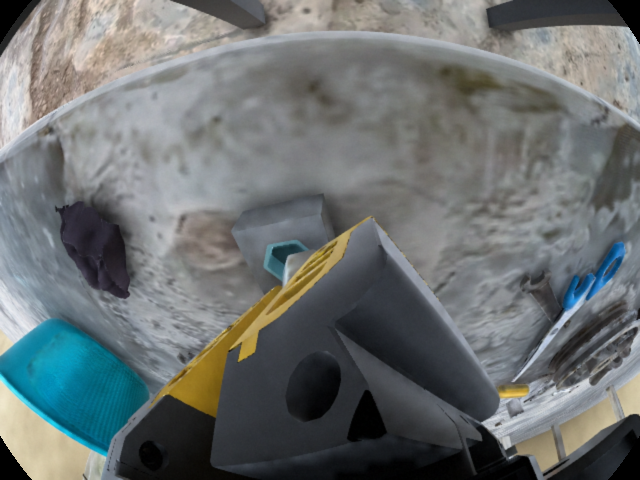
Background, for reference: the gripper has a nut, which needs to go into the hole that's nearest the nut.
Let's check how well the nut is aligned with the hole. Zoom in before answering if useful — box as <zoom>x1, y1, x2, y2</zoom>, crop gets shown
<zoom>210, 180, 360, 330</zoom>
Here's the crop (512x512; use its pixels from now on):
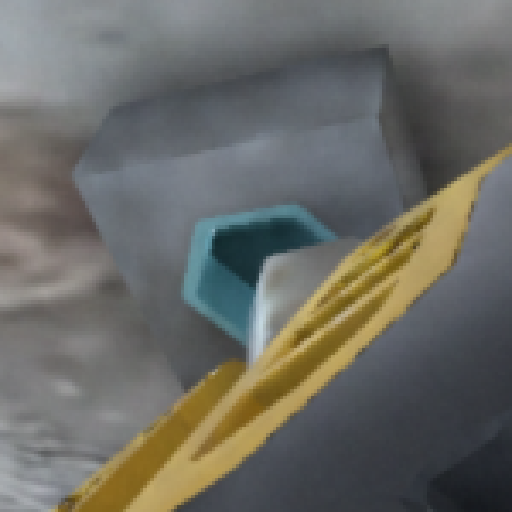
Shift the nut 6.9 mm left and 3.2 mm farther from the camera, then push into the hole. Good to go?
Not yet. Tilt the nut's tail end 8.8° left, pivoting on its leading end. Then make that move, and slide it straight in.
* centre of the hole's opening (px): [274, 283]
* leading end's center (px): [330, 303]
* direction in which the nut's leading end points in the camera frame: [-0.10, -0.58, 0.81]
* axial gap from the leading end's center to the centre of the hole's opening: 5.2 mm
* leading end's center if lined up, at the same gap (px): [267, 312]
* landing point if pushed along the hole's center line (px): [334, 274]
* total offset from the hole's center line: 7.6 mm
